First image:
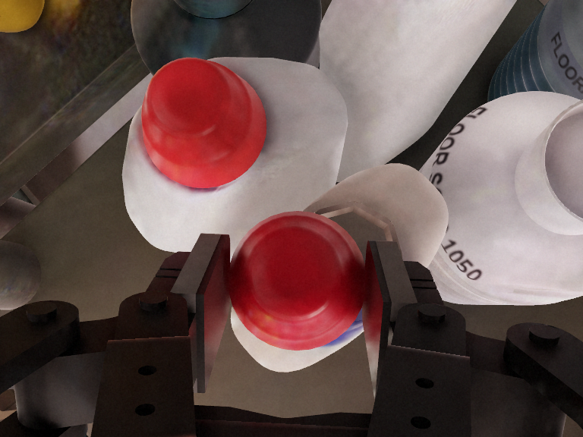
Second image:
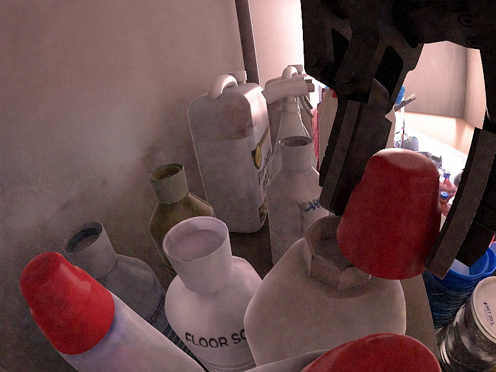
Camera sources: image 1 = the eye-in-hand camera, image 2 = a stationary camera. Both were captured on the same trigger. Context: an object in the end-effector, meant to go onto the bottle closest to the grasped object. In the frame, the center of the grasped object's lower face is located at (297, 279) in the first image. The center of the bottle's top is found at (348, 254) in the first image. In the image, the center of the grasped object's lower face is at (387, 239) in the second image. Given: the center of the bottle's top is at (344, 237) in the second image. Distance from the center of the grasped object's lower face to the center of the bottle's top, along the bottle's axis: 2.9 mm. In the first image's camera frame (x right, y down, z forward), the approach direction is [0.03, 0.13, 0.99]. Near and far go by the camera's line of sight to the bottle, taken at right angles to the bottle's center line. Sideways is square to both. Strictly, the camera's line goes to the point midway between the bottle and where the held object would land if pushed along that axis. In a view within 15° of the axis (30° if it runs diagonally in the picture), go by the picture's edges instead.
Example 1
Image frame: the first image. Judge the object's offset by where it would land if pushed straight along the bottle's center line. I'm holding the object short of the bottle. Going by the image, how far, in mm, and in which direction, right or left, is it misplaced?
13.1 mm, left
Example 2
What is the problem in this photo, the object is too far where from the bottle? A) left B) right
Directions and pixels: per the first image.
A
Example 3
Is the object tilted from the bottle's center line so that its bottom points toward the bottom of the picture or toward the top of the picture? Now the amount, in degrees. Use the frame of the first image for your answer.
1° down
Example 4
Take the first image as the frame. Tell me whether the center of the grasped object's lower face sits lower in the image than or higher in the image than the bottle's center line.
lower
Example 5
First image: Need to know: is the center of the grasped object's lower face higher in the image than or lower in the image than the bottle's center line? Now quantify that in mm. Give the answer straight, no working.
6.6 mm lower
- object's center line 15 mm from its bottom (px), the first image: (295, 276)
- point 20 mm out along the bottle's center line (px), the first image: (352, 248)
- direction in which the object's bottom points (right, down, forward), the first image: [0.04, 0.14, 0.99]
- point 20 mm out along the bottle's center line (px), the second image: (351, 187)
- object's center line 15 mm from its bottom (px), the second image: (397, 201)
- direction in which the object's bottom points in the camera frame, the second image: [0.13, 0.86, 0.49]
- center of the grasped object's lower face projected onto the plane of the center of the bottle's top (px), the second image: (385, 245)
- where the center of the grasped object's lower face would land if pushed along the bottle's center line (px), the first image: (297, 280)
